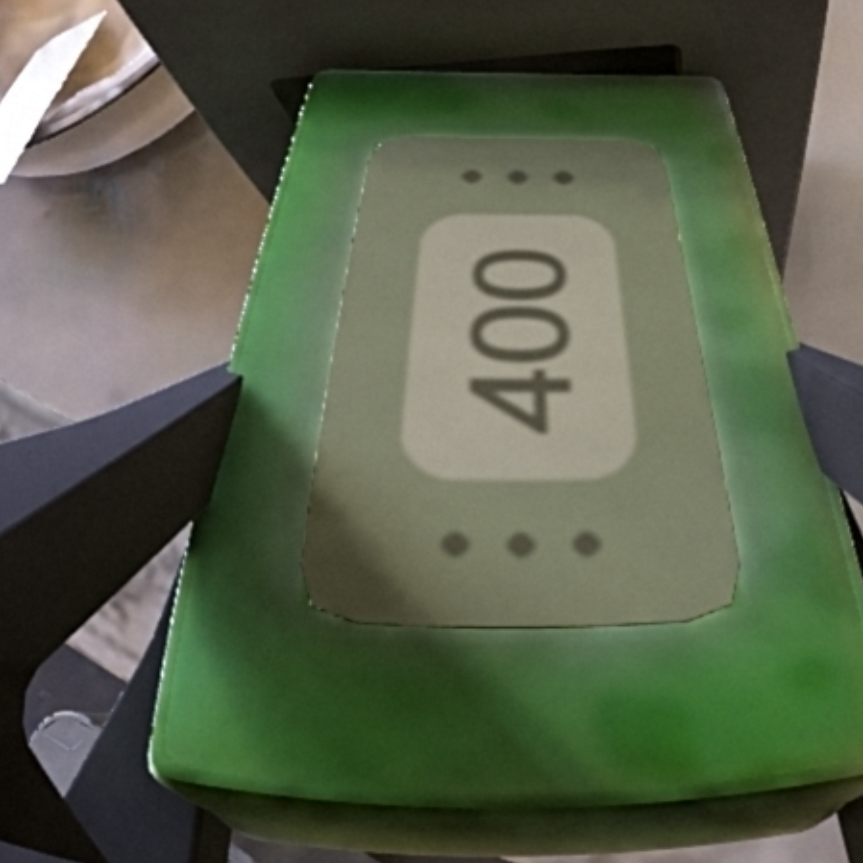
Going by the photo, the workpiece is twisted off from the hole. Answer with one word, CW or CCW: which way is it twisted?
CW
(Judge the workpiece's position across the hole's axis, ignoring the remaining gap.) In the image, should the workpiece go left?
Yes
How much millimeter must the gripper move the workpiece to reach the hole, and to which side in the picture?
4.7 mm to the left
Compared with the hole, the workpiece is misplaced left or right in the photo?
Right
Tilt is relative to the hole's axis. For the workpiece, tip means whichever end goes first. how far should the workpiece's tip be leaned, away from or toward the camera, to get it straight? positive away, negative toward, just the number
-19°
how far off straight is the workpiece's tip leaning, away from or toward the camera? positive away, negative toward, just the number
+19°
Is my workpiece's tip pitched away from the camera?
Yes.
